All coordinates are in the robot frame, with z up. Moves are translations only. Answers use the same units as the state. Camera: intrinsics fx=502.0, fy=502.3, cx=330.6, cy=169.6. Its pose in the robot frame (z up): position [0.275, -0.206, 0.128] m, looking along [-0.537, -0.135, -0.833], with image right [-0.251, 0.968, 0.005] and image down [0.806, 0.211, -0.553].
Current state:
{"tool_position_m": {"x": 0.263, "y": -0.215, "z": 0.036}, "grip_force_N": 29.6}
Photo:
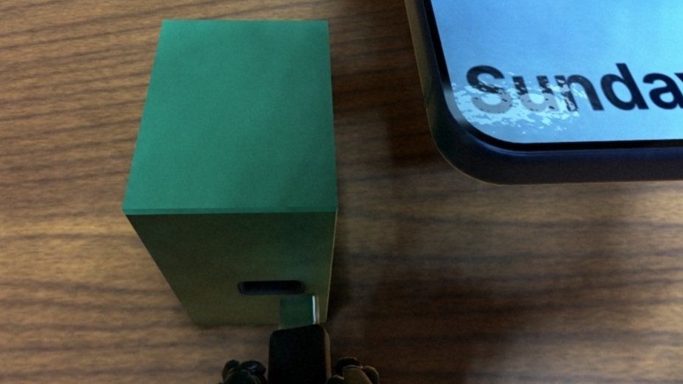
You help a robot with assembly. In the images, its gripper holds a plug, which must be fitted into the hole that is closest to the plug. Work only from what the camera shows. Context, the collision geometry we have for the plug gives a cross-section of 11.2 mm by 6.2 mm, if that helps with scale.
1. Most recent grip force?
29.6 N
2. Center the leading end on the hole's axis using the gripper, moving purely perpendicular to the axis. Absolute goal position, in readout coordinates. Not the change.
{"x": 0.265, "y": -0.221, "z": 0.035}
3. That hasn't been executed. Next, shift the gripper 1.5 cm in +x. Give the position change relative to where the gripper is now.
{"x": 0.015, "y": 0.000, "z": 0.000}
